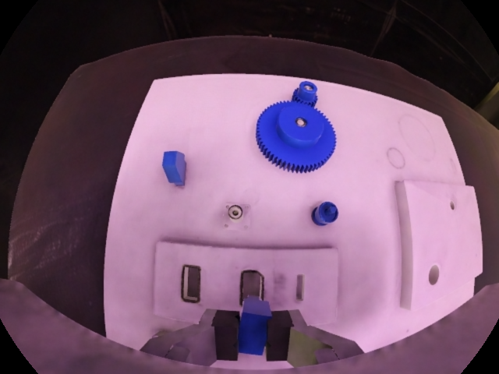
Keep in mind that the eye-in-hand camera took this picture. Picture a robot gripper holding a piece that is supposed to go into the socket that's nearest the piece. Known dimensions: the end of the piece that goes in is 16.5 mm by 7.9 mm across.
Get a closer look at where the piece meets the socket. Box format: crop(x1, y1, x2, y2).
crop(210, 250, 310, 350)
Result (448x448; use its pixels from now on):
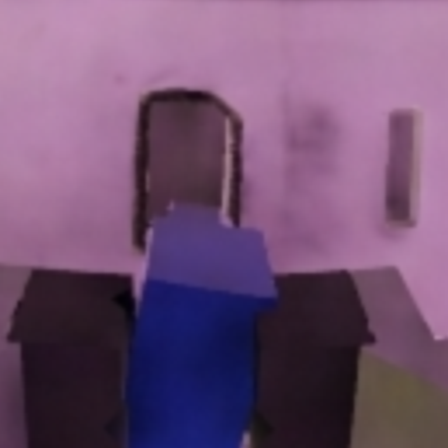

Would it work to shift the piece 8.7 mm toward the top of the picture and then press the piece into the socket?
No. Tilt the piece's back end 9° toward the top of the picture, pivoting on its leading end. Roll it 7° counterclockwise, as seen from its back end. Then make that move, and slide it straight in.

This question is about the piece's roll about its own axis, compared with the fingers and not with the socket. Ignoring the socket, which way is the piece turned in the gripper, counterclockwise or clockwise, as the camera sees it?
It's turned clockwise in the gripper.

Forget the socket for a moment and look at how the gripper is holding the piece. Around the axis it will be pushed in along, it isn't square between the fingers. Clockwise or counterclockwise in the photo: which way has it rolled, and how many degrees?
clockwise, 9 degrees

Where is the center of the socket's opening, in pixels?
(188, 175)

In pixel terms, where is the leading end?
(191, 265)

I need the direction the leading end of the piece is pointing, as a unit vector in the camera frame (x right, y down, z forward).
[0.02, 0.18, 0.98]

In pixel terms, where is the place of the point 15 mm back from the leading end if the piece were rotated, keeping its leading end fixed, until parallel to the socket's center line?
(195, 306)

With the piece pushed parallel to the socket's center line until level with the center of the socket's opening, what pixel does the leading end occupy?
(188, 237)

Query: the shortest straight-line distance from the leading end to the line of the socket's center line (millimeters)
8.7
